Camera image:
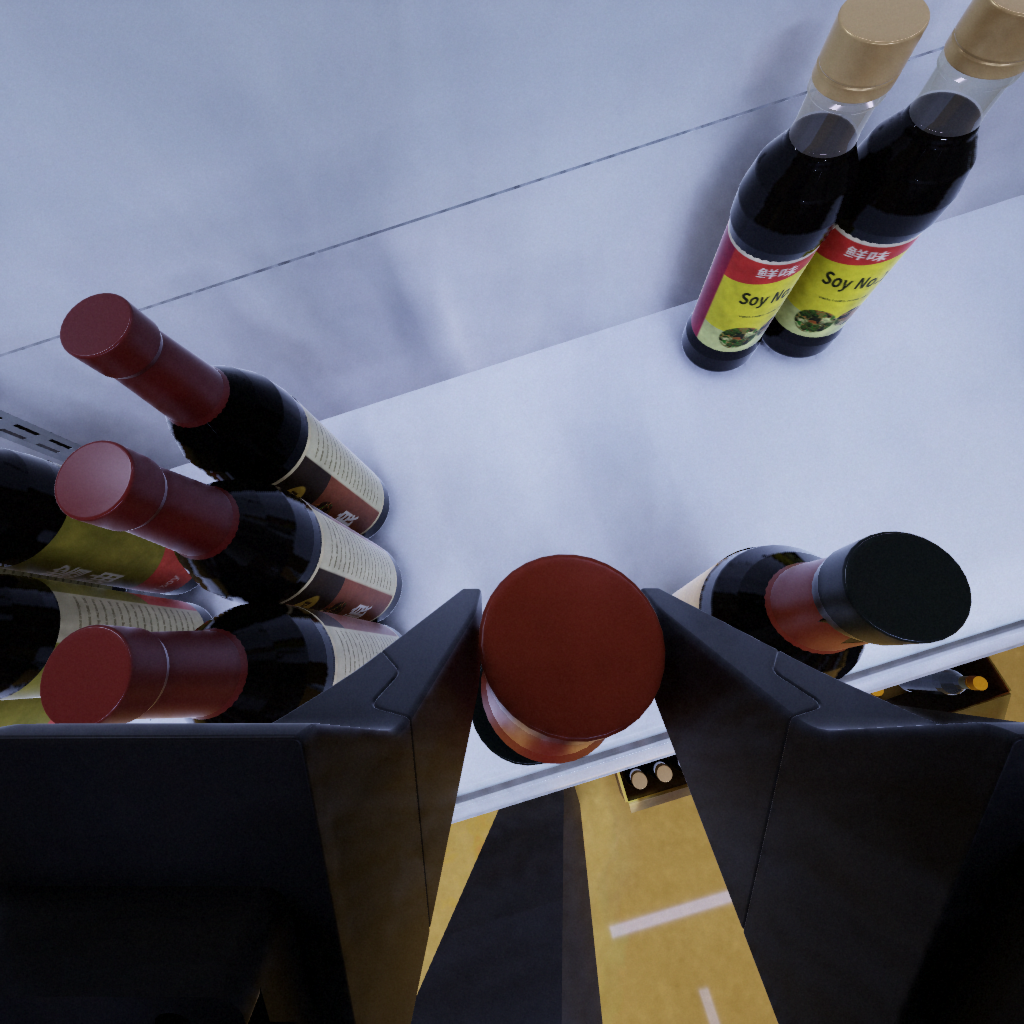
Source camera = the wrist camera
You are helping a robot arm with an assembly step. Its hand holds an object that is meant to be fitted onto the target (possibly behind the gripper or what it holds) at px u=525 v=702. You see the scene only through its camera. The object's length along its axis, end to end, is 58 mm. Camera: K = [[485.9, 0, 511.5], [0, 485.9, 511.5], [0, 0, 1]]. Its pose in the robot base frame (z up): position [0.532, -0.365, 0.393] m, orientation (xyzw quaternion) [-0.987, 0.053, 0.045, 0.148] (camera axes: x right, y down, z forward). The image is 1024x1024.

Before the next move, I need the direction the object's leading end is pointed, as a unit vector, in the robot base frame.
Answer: [-0.12, -0.19, -0.97]

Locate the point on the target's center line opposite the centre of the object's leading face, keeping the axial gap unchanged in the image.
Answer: (523, 704)

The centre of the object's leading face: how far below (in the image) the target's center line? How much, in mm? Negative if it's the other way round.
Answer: -5

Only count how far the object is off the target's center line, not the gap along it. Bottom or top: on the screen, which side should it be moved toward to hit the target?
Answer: bottom

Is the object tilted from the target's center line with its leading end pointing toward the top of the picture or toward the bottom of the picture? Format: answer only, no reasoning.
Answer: down

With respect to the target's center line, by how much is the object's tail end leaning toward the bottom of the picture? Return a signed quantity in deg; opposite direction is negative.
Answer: -12

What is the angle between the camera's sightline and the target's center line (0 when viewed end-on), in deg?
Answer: 6

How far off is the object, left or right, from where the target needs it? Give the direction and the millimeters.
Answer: 8 mm right

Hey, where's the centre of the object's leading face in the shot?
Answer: (550, 685)

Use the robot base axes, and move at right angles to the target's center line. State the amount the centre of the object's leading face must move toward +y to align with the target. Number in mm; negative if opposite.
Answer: -4

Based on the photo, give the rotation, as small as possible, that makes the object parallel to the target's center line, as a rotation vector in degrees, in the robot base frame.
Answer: [11, -7, 0]

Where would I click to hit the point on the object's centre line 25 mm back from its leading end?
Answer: (557, 668)

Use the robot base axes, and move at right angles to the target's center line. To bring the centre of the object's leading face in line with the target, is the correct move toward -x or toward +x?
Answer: -x

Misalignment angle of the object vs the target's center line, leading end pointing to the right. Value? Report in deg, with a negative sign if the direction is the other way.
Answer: -6

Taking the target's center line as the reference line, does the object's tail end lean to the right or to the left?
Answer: right

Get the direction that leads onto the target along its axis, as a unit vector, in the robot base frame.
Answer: [0.00, 0.00, -1.00]

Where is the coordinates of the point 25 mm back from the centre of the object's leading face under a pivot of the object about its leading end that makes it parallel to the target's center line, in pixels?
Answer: (546, 691)

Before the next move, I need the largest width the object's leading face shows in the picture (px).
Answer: 148

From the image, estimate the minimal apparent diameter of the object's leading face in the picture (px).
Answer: 137
